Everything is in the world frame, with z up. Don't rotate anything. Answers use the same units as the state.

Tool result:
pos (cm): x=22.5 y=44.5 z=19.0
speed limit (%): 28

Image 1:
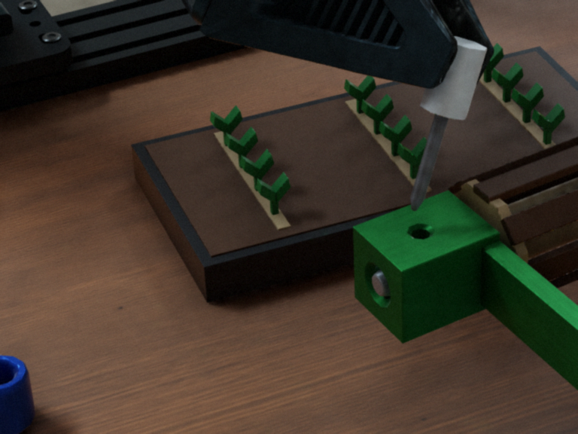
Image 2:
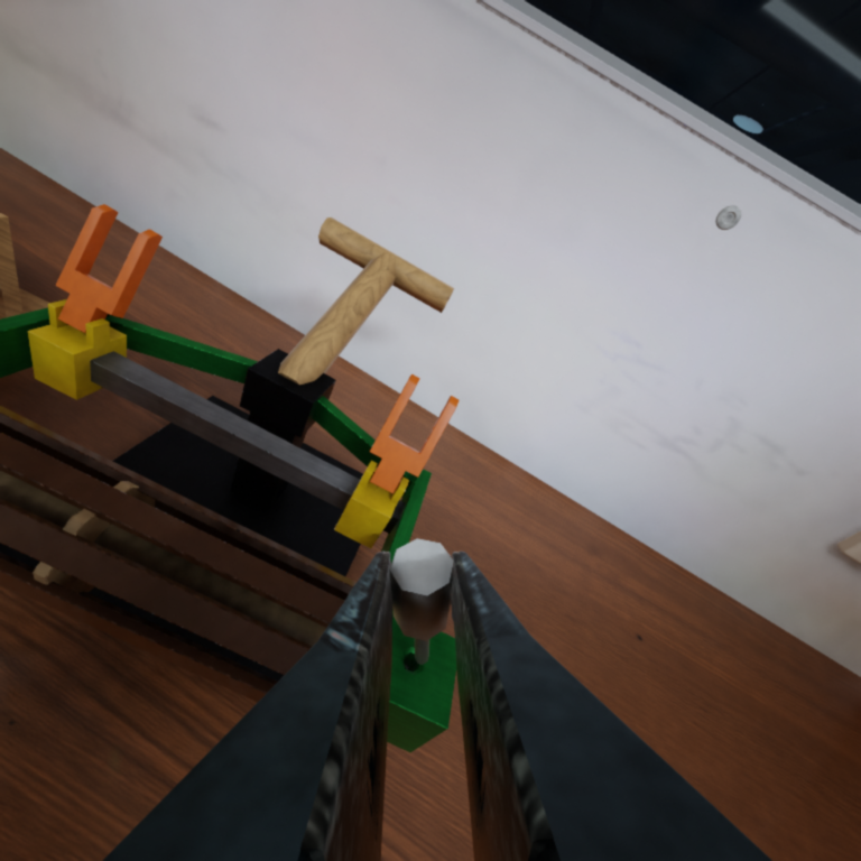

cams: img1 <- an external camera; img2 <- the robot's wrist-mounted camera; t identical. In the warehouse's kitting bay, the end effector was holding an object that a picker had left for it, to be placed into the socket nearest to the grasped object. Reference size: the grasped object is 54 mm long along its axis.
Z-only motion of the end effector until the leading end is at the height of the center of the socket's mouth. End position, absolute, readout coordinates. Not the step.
x=22.5 y=44.5 z=18.3

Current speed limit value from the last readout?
28%
